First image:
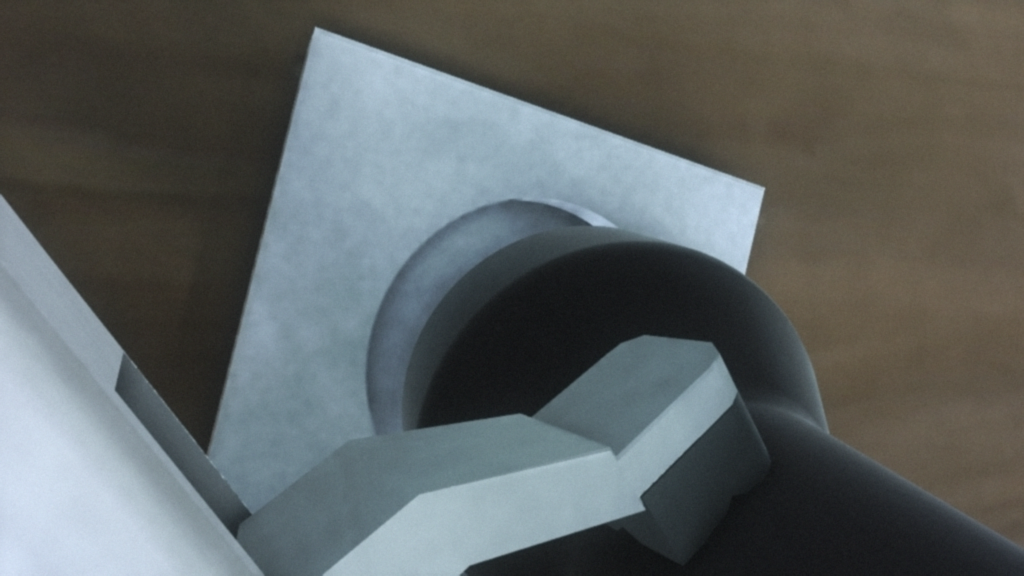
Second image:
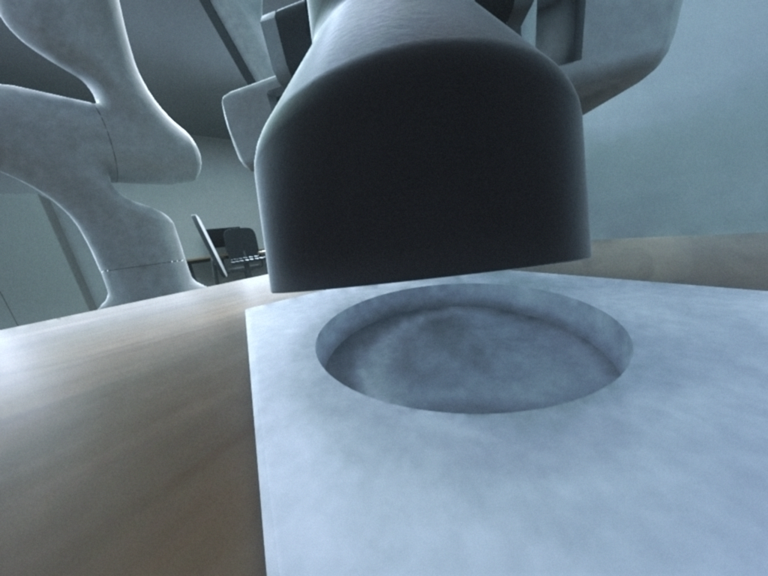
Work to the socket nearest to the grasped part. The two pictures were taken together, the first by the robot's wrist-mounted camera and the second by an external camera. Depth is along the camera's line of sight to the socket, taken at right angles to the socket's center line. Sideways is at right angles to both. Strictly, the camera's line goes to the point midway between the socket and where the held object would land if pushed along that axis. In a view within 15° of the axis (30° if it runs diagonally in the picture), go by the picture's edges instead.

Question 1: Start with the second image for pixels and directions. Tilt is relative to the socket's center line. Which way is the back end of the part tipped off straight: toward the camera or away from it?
The back end is tipped away from the camera.
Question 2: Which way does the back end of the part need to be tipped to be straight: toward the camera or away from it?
The back end needs to be tipped toward the camera.
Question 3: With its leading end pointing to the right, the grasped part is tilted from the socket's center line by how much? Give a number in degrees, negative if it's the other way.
1
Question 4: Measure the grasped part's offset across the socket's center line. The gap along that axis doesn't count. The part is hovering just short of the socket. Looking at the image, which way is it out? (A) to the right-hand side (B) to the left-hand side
B
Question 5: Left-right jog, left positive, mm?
-8 mm
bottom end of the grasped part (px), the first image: (580, 402)
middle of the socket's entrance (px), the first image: (534, 366)
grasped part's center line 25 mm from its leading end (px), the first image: (621, 447)
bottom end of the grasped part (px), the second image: (416, 275)
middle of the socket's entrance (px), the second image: (447, 315)
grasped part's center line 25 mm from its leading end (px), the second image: (407, 191)
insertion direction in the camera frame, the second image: [0.13, 0.96, 0.24]
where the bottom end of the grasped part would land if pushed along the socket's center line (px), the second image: (420, 318)
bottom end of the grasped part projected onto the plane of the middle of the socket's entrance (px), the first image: (554, 390)
